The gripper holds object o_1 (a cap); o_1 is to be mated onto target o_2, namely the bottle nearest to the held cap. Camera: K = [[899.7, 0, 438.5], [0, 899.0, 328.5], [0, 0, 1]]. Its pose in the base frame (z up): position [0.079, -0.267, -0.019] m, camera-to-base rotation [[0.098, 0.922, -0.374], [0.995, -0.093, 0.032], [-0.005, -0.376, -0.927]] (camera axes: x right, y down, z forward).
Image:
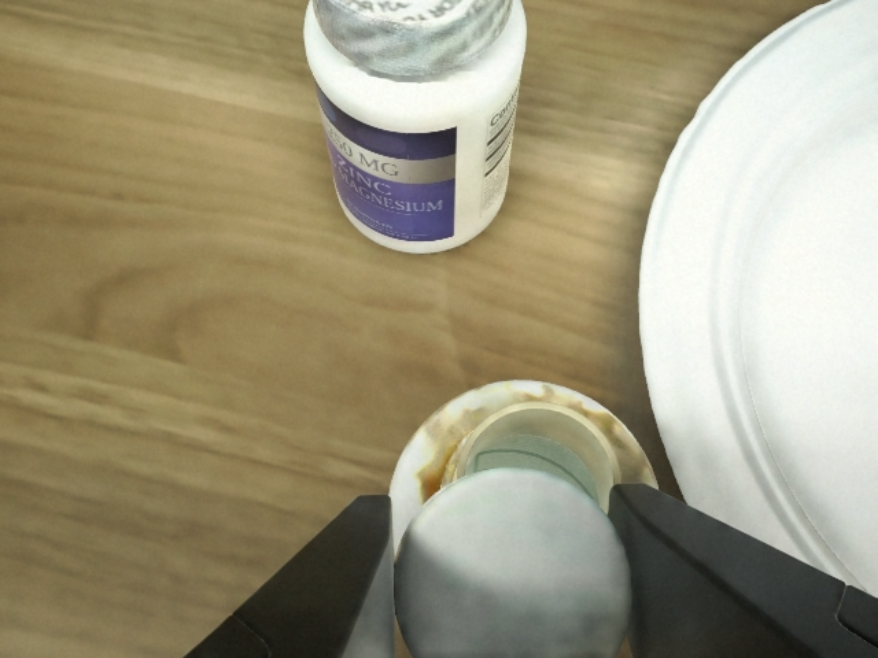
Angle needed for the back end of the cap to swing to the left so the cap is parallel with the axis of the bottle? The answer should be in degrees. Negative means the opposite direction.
1

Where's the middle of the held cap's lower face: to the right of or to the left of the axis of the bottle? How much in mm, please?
left, 5 mm

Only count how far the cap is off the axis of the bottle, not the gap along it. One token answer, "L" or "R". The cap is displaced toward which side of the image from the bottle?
L

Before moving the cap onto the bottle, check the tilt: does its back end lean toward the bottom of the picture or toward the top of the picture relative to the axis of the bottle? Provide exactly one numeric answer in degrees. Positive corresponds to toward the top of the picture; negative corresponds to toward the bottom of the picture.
-10

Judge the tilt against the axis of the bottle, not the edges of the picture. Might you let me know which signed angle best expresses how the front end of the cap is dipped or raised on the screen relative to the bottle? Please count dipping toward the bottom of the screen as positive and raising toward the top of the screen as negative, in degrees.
-10°

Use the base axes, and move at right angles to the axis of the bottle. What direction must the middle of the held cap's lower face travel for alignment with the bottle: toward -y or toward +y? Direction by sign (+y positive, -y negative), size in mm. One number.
6

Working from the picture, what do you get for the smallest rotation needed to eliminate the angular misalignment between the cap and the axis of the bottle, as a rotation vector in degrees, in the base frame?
[0, -10, 0]

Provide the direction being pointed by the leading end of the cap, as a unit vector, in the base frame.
[-0.17, -0.01, -0.99]

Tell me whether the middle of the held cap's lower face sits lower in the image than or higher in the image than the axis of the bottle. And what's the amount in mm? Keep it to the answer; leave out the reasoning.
lower, 13 mm

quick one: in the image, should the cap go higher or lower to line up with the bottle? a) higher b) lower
a
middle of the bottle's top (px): [538, 479]
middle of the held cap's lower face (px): [504, 583]
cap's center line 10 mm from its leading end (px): [512, 588]
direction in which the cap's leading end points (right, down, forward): [-0.02, 0.21, 0.98]

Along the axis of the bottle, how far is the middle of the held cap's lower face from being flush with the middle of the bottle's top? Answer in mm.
Hard to tell when looking along the axis: roughly 0 to 13 mm. A look from the side would help.
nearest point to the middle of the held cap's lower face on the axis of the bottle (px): [541, 473]
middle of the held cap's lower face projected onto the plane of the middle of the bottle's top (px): [503, 586]
